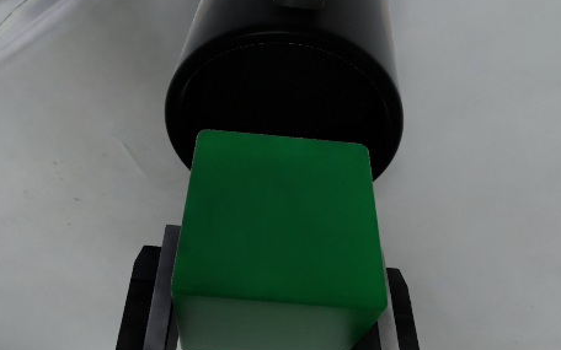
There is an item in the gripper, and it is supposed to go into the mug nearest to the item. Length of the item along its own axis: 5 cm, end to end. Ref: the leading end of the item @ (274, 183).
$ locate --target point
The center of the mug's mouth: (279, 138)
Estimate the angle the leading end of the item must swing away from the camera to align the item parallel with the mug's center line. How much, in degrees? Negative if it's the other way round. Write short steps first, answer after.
If it were straight, the item would be seen about 48° from end-on
It's seen about 54° from end-on
Its rear end leans 54 - 48 = 6° away from the camera, so its leading end points towards the camera
Answer: 6

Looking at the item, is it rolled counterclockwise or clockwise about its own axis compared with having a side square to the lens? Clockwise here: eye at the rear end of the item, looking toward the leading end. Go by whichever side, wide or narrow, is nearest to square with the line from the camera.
clockwise

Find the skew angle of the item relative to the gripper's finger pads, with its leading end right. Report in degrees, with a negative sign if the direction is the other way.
0

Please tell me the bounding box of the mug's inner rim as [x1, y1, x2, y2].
[174, 43, 390, 206]

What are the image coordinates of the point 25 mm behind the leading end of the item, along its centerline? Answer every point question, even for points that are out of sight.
(271, 251)

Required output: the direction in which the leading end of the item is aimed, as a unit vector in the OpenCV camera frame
[0.06, -0.80, 0.60]

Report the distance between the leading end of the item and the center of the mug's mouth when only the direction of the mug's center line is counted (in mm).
22.8

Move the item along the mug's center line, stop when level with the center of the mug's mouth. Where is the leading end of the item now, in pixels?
(279, 137)

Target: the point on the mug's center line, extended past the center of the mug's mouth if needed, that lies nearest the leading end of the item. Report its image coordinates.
(274, 184)

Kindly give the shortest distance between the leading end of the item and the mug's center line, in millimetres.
0.4
